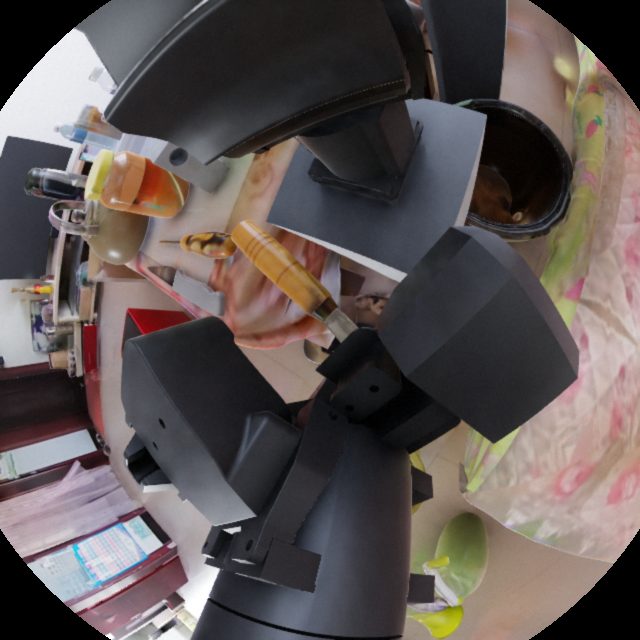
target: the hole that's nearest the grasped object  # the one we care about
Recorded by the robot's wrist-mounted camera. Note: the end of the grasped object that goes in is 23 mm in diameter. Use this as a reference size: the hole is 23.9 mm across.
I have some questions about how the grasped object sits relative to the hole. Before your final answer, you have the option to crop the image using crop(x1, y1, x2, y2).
crop(160, 110, 360, 310)
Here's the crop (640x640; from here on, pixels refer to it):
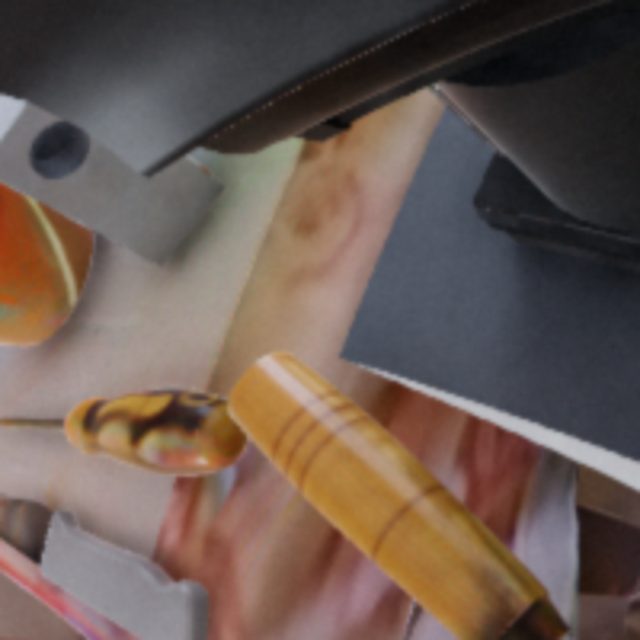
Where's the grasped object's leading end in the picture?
[262, 386]
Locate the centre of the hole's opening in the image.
[60, 150]
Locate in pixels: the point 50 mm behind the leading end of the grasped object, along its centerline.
[405, 520]
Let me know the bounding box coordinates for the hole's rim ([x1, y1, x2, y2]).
[29, 120, 90, 179]
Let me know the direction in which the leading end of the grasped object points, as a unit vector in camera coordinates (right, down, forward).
[-0.71, -0.69, 0.11]
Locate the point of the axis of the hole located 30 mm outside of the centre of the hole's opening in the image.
[85, 177]
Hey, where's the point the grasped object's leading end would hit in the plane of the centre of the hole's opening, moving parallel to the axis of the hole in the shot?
[51, 148]
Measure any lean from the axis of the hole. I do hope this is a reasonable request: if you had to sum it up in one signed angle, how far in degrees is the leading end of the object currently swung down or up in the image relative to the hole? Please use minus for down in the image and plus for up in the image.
+8°
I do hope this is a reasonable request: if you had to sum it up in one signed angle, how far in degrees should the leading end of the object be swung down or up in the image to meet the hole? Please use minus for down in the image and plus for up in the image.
-8°
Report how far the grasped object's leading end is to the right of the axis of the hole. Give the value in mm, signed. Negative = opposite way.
-3
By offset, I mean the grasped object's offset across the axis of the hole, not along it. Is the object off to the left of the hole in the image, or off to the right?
It's off to the left.
